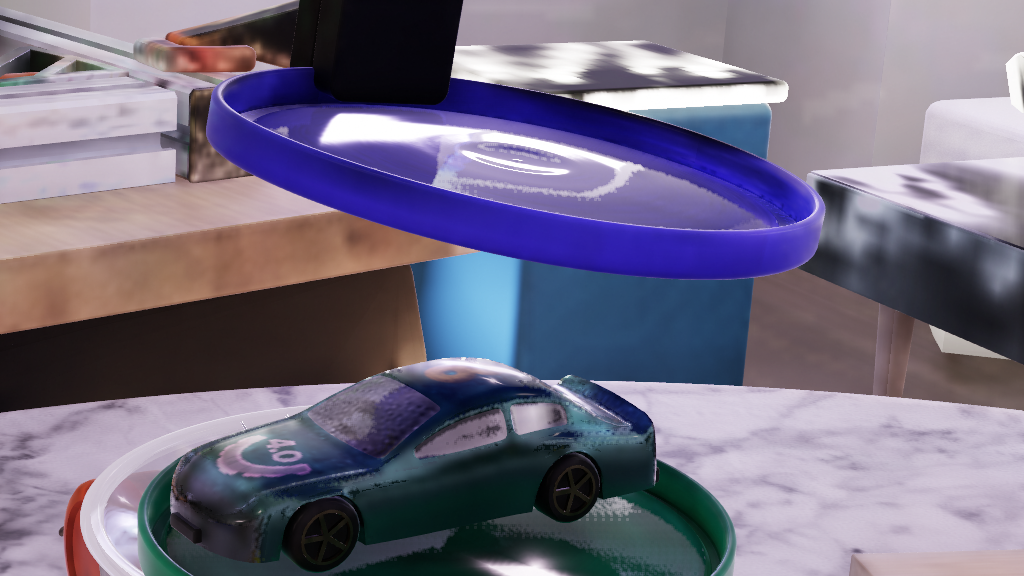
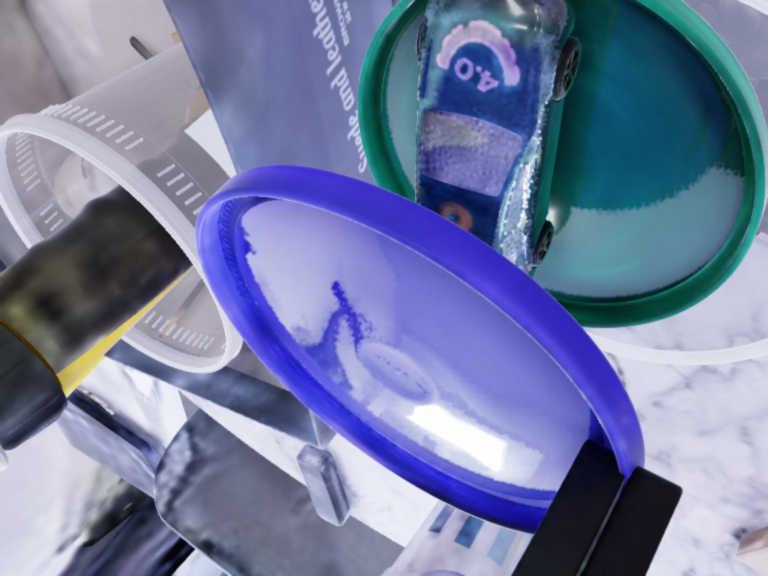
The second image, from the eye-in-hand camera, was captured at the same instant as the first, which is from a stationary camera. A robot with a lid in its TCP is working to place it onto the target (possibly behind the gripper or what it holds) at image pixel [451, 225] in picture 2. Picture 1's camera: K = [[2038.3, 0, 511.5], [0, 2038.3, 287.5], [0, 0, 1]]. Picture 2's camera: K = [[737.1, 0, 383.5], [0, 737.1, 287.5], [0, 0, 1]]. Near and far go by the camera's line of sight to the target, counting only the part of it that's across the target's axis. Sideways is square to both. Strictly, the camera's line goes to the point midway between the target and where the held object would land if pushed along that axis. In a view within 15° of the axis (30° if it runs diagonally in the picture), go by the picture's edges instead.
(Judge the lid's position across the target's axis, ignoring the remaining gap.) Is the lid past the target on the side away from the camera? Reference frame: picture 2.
Yes

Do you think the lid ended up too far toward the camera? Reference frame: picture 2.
No

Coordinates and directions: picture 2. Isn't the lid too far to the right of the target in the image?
Yes

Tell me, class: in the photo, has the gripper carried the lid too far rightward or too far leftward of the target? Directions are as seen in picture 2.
It has carried it too far rightward.

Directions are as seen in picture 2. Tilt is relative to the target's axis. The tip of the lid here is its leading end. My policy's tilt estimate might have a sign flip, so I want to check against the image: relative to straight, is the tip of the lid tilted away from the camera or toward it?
The tip is tilted toward the camera.

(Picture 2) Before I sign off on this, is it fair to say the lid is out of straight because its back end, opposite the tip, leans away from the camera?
Yes
